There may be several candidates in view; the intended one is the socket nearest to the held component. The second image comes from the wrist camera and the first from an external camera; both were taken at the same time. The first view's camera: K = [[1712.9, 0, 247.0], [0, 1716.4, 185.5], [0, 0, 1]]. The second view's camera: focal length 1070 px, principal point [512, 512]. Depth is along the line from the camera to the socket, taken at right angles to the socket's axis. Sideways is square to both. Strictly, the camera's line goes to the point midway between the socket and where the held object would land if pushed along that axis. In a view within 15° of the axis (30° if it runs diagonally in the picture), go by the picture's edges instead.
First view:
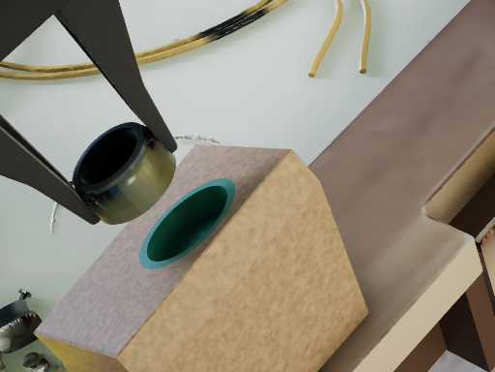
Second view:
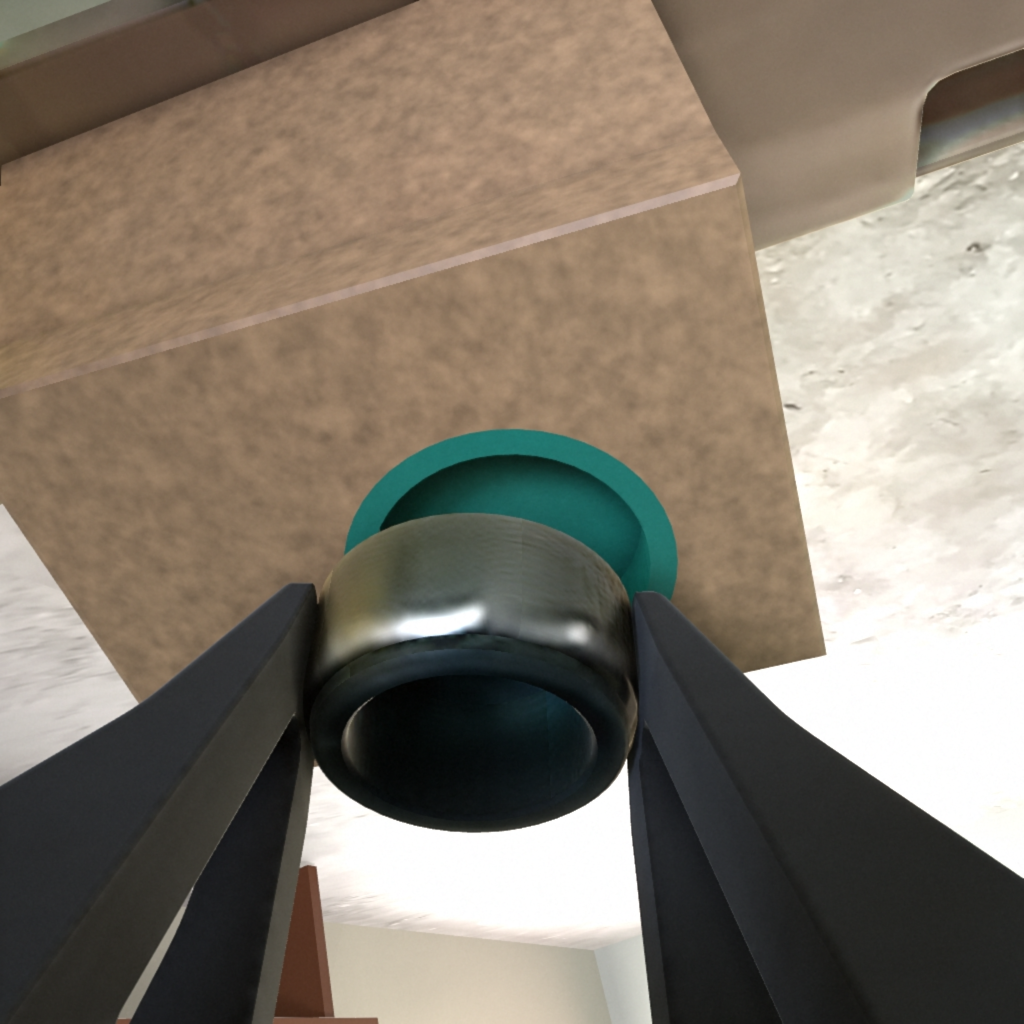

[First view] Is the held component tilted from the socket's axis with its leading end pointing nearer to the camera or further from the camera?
Further
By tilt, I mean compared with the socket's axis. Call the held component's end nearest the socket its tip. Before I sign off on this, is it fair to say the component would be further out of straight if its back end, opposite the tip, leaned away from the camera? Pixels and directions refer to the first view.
No
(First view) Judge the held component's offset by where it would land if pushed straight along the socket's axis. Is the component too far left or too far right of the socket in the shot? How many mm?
Left, 4.2 mm
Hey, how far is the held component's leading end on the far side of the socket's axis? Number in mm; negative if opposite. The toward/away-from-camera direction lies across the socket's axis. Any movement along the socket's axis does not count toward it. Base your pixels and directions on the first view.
8.3
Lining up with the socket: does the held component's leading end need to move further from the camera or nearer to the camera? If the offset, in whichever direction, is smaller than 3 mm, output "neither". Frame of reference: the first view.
Nearer
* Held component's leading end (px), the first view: [138, 187]
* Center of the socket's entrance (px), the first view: [186, 223]
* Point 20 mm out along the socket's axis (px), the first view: [151, 184]
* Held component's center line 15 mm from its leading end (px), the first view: [112, 161]
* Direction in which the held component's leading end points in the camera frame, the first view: [0.56, 0.63, 0.54]
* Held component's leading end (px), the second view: [475, 619]
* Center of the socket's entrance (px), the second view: [510, 573]
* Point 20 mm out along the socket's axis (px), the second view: [511, 677]
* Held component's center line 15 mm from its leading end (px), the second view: [470, 729]
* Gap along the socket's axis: 19.5 mm
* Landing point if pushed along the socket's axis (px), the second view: [478, 522]
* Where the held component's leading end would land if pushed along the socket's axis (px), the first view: [172, 224]
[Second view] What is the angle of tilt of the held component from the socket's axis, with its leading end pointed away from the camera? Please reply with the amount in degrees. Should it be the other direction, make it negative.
-9
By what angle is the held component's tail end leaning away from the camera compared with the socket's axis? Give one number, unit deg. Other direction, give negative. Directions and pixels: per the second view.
9
